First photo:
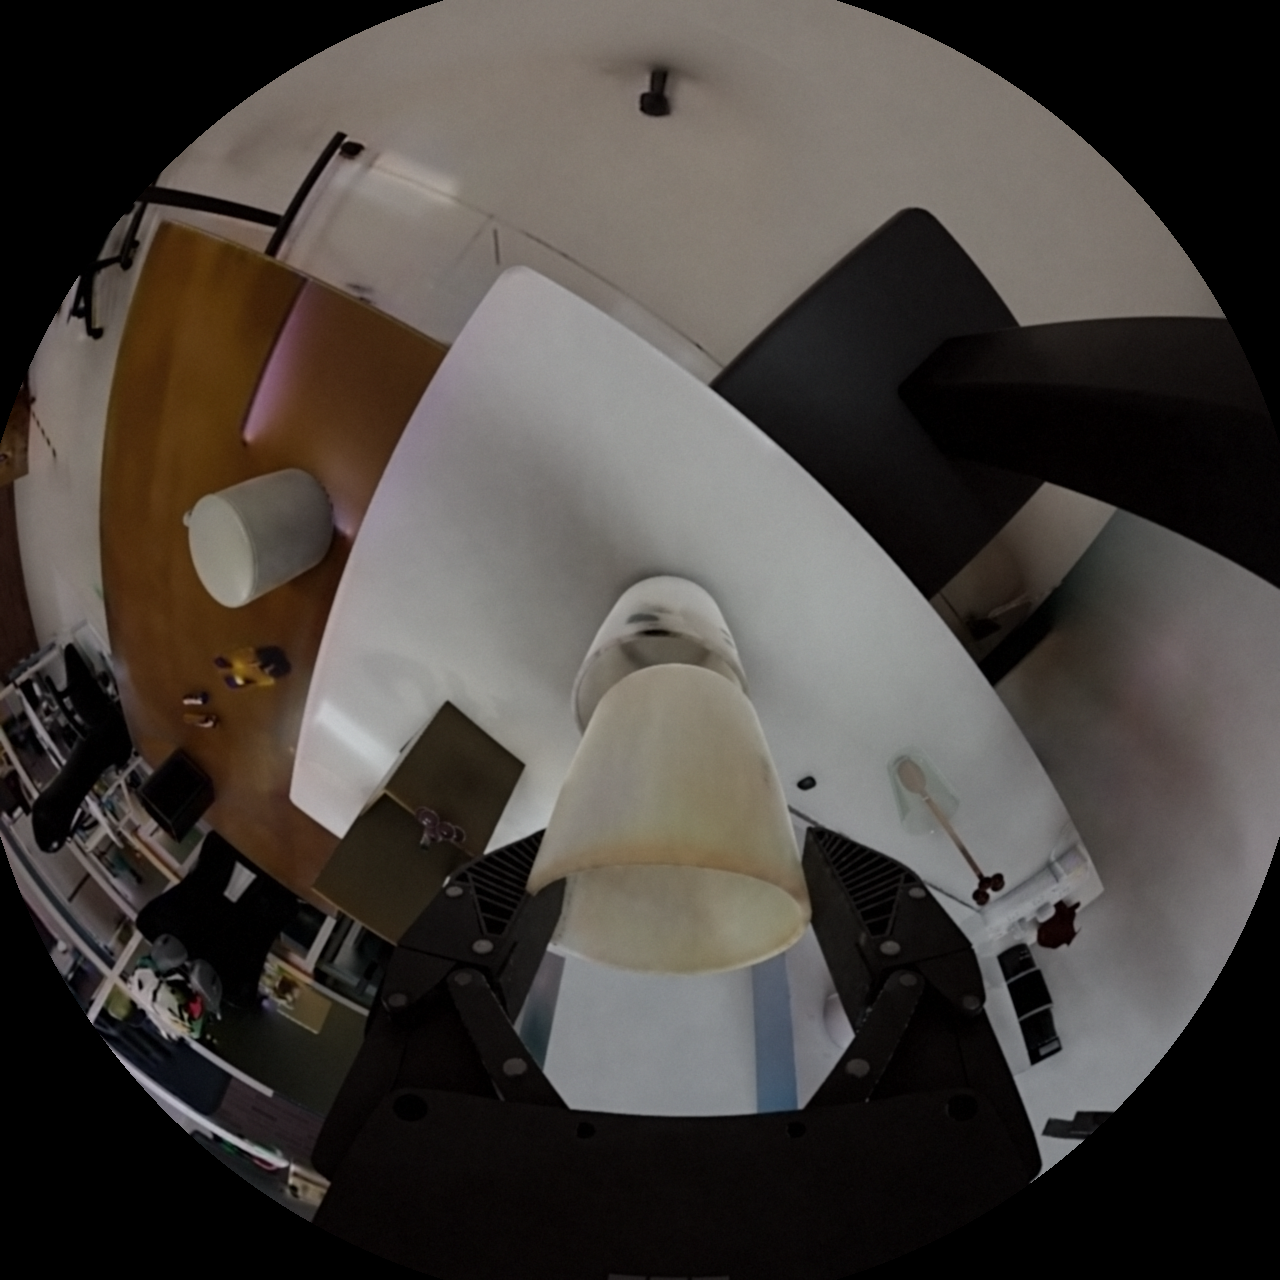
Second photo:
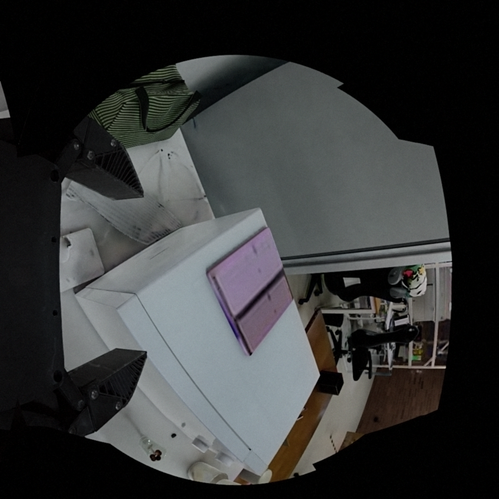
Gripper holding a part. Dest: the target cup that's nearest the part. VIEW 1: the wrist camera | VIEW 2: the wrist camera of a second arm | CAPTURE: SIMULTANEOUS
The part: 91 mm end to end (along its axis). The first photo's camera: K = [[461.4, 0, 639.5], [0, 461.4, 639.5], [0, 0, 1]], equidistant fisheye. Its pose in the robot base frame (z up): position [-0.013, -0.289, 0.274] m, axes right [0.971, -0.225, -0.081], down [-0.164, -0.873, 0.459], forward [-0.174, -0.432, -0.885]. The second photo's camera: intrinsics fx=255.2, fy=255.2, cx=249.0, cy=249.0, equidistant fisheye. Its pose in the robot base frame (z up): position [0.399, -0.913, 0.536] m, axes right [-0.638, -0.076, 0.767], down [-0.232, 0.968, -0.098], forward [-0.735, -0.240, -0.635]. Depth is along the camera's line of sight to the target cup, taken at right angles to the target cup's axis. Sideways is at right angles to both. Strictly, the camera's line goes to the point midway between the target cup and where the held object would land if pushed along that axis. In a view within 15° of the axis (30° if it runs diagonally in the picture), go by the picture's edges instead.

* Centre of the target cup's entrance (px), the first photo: (660, 713)
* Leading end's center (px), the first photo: (675, 727)
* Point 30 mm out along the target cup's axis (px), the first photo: (657, 758)
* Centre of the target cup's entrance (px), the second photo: (218, 484)
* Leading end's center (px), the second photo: (220, 488)
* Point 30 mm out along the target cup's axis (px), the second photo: (226, 489)
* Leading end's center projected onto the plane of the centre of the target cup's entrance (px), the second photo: (216, 486)
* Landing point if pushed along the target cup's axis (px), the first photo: (676, 706)

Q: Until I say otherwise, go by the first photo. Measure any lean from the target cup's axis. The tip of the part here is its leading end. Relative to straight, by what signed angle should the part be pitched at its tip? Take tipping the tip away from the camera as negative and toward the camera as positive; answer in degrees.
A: -3°

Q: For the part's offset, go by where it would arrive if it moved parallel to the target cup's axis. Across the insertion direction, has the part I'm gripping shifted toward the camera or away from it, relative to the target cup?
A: It has shifted toward the camera.
